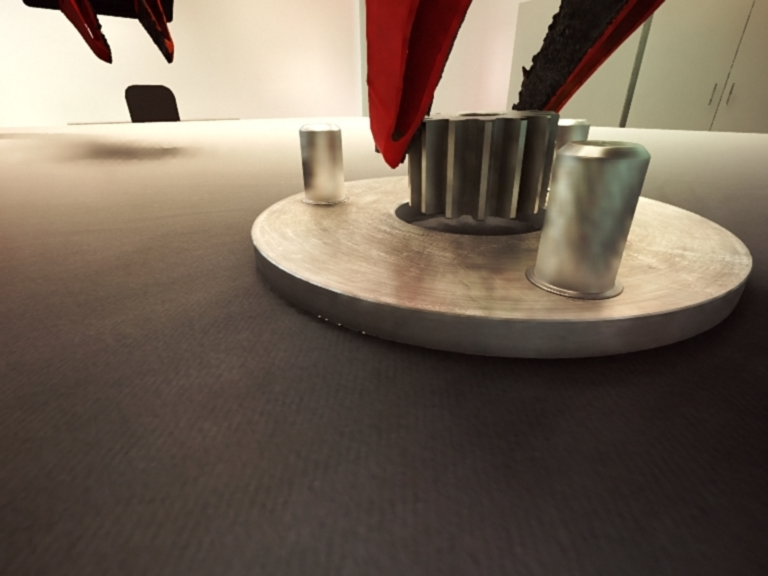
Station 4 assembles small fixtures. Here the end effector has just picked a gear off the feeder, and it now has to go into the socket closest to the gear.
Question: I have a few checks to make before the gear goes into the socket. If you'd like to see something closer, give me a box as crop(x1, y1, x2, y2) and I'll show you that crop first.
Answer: crop(310, 10, 640, 340)
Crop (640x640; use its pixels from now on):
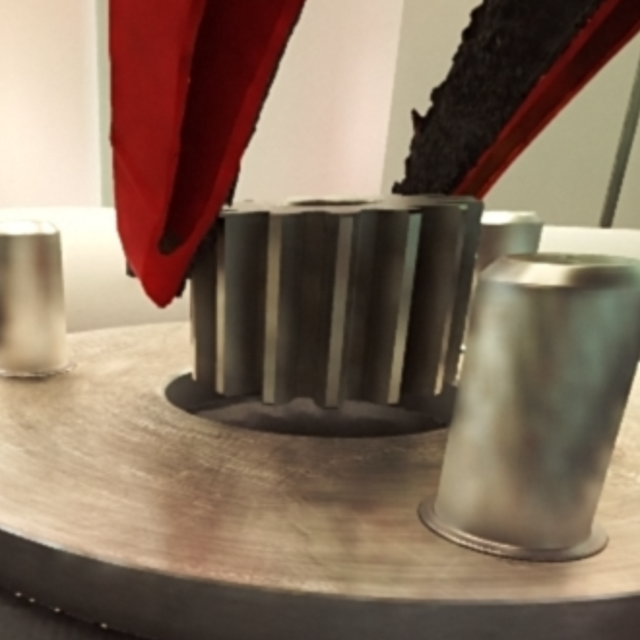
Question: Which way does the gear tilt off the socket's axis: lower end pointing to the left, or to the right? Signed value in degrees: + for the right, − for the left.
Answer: 1
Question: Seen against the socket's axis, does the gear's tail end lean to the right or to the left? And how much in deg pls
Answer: 1° left
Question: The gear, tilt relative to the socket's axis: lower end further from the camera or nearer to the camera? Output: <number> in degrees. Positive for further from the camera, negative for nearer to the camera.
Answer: 2
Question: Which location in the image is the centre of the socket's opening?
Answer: (314, 389)
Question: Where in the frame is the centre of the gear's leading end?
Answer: (318, 370)
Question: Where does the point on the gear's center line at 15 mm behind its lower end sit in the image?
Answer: (325, 275)
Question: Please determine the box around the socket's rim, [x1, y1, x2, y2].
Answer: [164, 357, 477, 437]
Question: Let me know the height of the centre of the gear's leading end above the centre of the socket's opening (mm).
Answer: 3.2
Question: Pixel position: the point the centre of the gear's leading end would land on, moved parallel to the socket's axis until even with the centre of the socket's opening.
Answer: (316, 389)
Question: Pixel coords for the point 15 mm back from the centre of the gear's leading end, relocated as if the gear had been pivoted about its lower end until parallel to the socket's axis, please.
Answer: (328, 275)
